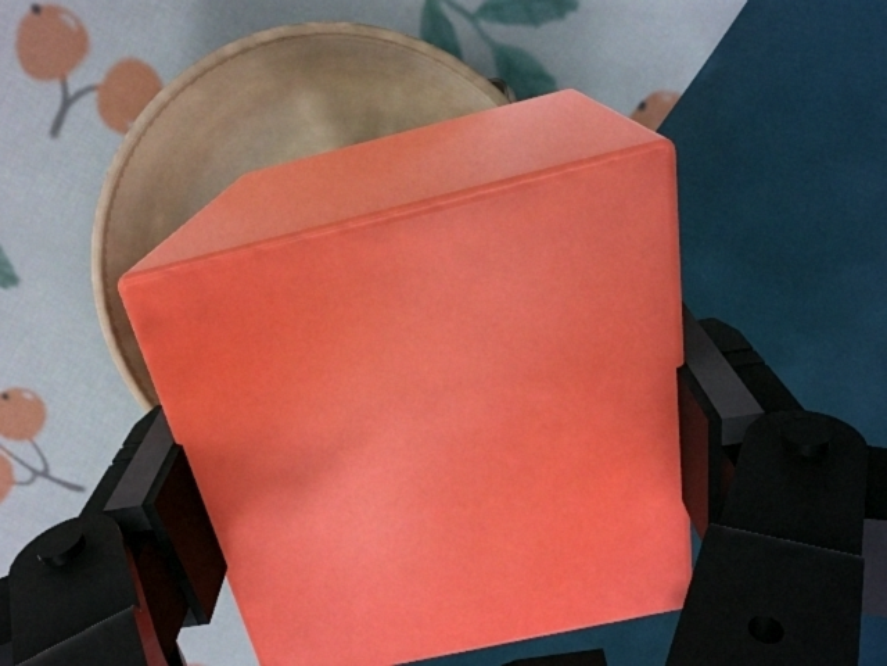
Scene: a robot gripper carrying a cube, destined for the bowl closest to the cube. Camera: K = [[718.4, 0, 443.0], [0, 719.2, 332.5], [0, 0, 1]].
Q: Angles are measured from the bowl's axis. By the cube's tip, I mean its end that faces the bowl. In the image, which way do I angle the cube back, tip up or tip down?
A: Tip down

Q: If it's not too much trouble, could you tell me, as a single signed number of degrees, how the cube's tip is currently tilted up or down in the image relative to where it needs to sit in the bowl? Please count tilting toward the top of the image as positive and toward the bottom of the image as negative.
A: +11°

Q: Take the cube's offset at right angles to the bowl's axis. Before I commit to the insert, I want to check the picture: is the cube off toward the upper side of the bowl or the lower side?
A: It's off toward the lower side in the picture.

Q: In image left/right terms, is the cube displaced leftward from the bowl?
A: No
